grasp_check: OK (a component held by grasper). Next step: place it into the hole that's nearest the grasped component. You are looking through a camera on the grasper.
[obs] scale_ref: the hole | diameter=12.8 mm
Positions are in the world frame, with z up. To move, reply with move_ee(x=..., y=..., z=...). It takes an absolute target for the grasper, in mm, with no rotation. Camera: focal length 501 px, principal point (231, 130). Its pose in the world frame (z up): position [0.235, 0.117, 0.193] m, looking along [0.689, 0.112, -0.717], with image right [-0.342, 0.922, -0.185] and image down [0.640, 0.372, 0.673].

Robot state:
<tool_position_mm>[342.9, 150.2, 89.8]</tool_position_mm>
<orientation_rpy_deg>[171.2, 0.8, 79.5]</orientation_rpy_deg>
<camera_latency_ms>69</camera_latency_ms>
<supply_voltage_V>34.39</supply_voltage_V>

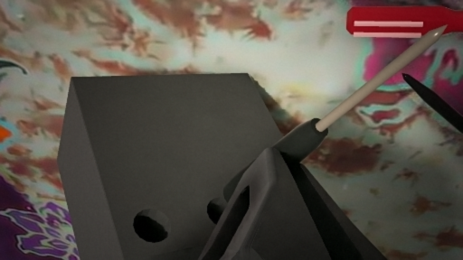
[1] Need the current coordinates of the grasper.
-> [342.9, 150.2, 89.8]
